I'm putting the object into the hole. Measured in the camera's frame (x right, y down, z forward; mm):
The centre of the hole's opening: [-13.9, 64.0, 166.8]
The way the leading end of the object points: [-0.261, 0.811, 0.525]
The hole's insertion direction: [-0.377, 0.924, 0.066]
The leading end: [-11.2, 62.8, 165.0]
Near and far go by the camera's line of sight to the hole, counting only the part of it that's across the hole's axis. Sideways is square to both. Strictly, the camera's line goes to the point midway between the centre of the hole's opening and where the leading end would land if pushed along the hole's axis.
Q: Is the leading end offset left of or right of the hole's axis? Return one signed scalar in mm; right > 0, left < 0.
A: 2.2

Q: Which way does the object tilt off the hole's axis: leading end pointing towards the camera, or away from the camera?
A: away

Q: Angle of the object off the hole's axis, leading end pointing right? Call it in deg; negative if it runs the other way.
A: 1.7

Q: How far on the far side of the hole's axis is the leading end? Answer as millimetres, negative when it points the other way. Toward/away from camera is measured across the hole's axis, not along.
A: -1.5
